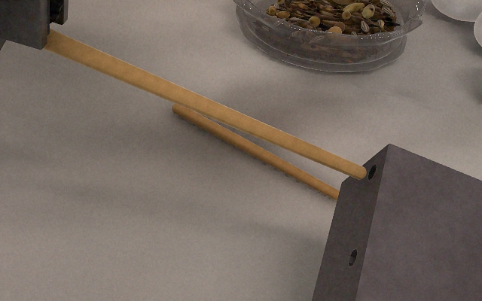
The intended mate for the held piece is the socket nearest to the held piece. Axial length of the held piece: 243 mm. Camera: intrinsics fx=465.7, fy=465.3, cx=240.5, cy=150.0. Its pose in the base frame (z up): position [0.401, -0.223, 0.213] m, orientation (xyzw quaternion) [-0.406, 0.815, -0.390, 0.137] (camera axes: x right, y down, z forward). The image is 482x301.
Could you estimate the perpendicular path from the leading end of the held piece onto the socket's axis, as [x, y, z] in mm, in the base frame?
[1.9, -2.4, 0.0]
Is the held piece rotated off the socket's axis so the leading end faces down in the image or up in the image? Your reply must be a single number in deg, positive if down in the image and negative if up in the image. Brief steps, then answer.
Leading end at (364, 174)
50 mm back along its center line: (237, 120)
If it were straight, that would be at (234, 122)
The difference has a component of 3.2 px up in the image
At about 2.91 px/mm, that's 3.2 / 2.91 = 1.1 mm
Its rear end leans asin(1.1 / 50) = 1° that way, so its leading end points down in the image
Final answer: 1
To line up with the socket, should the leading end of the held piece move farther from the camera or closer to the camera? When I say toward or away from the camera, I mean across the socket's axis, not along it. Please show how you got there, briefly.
Leading end at (364, 174), socket at (372, 172)
Gap along the axis ≈ 3.0 mm
Pushed straight in, it lands at (372, 177)
Its miss has a component of 2.1 px closer to the camera
Scale that way ≈ 0.9 px/mm
Offset = 2.1 / 0.9 = 2.3 mm
Final answer: farther
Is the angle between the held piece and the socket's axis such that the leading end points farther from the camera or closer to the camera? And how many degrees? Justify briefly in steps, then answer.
If it were straight, the held piece would be seen about 73° from end-on
It's seen about 64° from end-on
Its rear end leans 73 - 64 = 9° closer to the camera, so its leading end points farther from the camera
Final answer: 9° farther
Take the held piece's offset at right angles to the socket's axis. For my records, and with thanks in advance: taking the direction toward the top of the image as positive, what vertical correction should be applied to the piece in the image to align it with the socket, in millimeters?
+1.9 mm
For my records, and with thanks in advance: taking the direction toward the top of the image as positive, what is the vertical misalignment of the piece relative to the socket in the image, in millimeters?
-1.9 mm
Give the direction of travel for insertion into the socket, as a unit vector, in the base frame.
[-0.77, -0.60, -0.22]
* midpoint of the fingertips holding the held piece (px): (22, 21)
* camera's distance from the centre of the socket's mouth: 17.5 cm
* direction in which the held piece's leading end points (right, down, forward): [0.91, 0.38, 0.19]
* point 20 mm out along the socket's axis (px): (321, 151)
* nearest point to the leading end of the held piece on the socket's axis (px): (364, 169)
